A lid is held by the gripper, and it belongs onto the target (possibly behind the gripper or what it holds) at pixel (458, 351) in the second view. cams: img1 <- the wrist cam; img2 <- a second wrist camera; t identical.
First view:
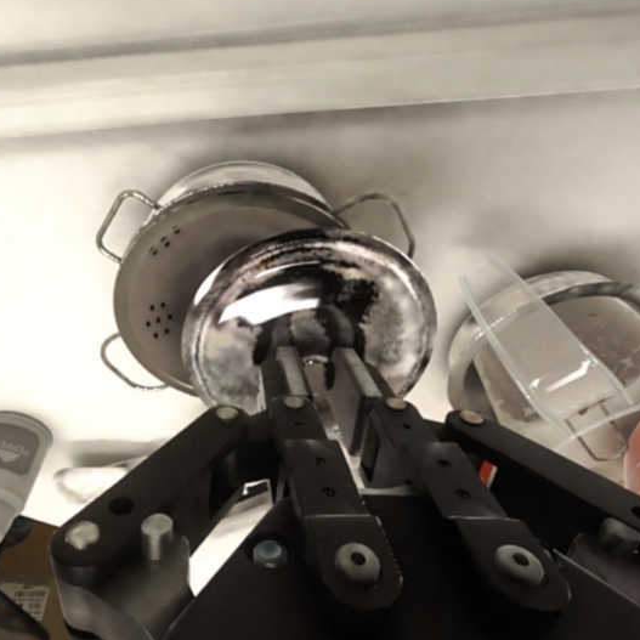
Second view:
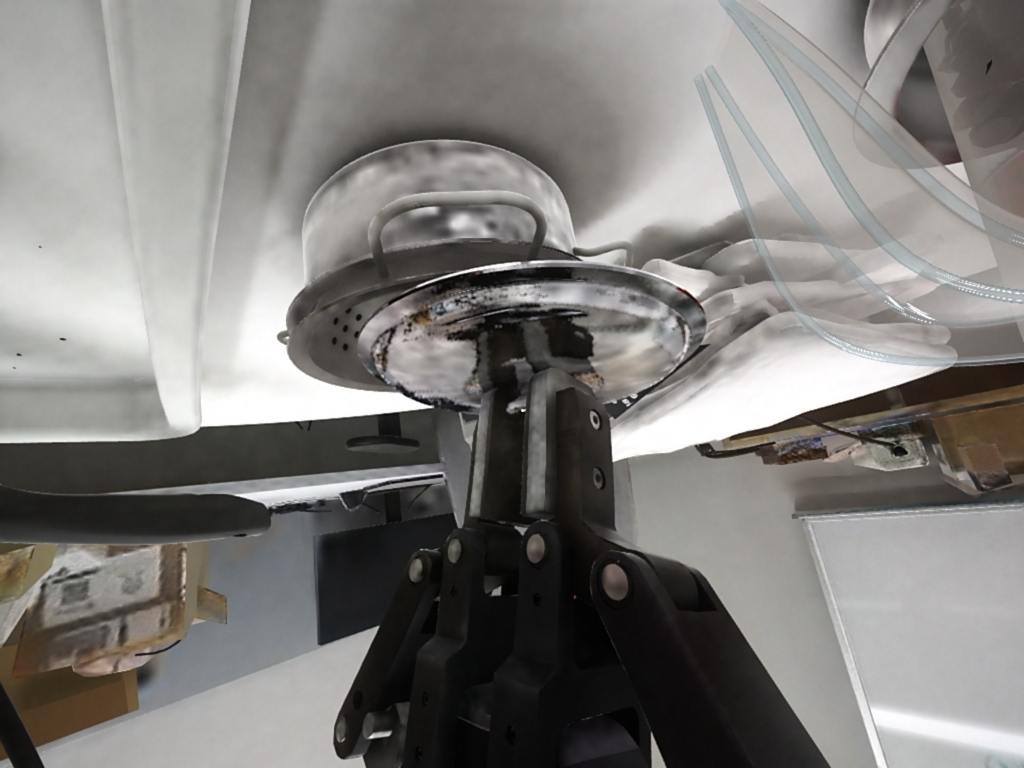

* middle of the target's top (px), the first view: (244, 318)
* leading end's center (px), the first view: (307, 350)
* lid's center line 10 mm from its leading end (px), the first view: (311, 365)
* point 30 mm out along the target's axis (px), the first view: (247, 373)
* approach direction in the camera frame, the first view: [-0.03, -0.70, 0.71]
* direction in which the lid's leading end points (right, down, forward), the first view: [-0.02, -0.60, 0.80]
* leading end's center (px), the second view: (529, 357)
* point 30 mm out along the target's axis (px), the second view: (470, 441)
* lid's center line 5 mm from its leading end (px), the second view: (530, 373)
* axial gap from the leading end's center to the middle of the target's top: 9.9 mm
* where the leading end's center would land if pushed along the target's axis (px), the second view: (524, 327)
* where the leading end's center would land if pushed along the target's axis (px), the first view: (304, 333)

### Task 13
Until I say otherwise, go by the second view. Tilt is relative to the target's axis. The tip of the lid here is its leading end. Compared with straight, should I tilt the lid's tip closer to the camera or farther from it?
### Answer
Closer to the camera.

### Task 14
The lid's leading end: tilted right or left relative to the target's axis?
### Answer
right

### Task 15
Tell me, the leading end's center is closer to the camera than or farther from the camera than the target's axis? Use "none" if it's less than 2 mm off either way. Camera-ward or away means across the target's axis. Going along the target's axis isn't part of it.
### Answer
closer

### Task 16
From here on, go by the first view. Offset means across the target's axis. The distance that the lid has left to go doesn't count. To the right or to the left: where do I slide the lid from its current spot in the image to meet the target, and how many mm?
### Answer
To the left, 22.5 mm
